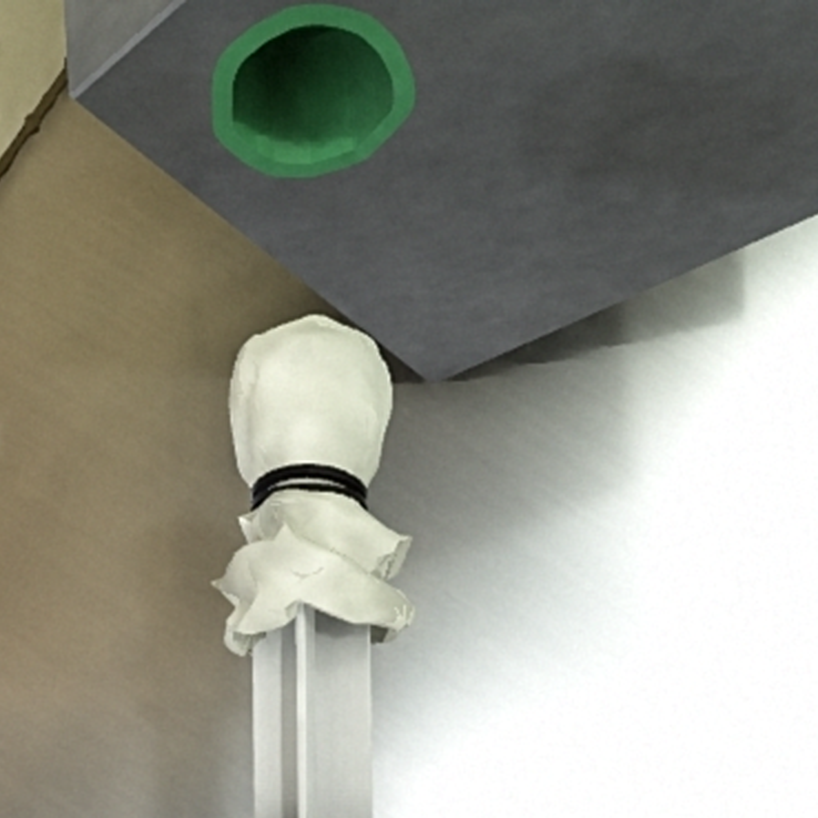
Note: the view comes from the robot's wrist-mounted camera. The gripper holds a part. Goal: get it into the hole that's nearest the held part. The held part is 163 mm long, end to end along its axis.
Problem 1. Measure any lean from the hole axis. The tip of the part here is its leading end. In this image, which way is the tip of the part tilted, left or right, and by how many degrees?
Right, 3 degrees
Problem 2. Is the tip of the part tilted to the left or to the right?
The tip is tilted to the right.
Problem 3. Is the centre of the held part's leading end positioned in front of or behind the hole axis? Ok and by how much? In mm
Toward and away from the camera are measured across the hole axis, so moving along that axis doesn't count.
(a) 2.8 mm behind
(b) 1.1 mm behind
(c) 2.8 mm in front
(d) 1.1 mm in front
c
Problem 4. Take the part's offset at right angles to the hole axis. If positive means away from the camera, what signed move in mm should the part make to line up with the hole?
+2.8 mm
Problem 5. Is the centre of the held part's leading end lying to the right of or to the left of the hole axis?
Left
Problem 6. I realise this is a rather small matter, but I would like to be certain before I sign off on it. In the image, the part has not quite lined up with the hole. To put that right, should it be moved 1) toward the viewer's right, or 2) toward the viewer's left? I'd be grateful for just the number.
1
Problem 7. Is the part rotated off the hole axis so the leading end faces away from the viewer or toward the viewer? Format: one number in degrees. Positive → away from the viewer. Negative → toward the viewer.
1
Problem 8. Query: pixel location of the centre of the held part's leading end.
(310, 340)
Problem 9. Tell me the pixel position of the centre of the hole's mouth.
(311, 101)
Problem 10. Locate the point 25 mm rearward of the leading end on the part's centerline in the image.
(313, 545)
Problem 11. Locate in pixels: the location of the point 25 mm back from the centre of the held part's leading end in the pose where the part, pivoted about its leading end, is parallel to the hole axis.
(324, 545)
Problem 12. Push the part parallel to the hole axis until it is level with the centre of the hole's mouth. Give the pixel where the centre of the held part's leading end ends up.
(293, 83)
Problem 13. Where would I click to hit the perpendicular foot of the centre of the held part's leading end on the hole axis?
(328, 352)
